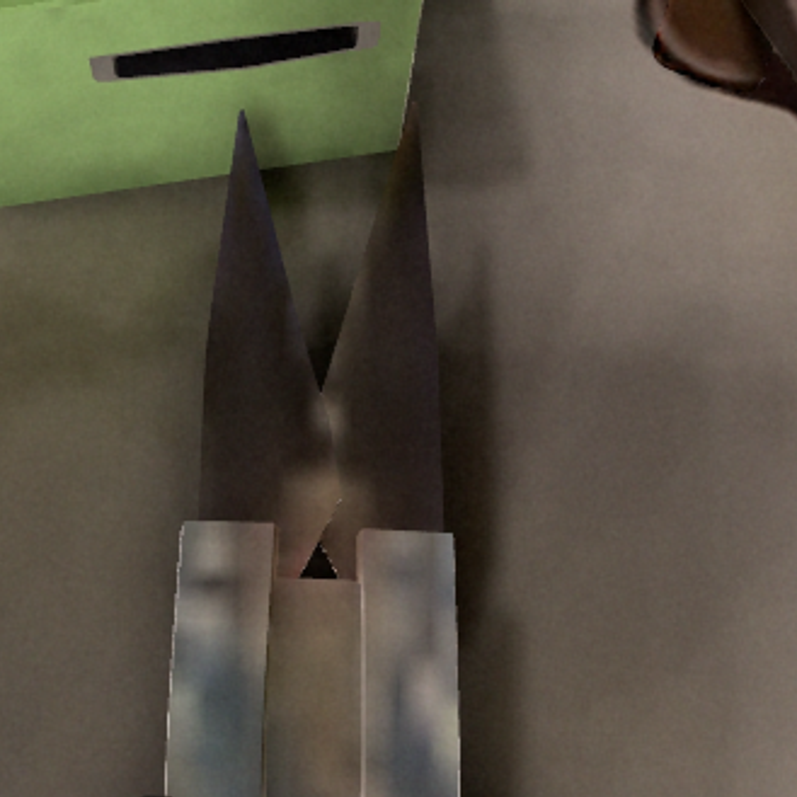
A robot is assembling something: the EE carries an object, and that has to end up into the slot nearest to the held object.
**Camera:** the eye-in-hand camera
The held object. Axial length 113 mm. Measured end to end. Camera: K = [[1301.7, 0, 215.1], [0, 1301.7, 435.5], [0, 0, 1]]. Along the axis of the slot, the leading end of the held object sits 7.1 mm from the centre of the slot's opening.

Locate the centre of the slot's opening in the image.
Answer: (236, 54)
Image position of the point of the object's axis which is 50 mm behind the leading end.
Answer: (319, 634)
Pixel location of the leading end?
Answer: (328, 104)
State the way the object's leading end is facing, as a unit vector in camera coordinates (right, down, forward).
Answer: [0.03, -0.98, 0.20]
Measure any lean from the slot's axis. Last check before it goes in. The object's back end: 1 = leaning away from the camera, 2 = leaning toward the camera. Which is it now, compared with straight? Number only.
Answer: 1
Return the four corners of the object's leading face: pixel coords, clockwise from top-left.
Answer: (239, 100), (418, 101), (416, 107), (239, 107)
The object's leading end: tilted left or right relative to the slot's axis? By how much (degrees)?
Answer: Right, 11°
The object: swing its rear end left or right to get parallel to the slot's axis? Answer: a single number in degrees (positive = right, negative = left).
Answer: 11
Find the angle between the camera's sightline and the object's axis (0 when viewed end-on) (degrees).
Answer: 64°
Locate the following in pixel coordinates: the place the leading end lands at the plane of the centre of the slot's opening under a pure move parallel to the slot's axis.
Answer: (316, 43)
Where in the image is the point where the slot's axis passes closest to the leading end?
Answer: (246, 115)
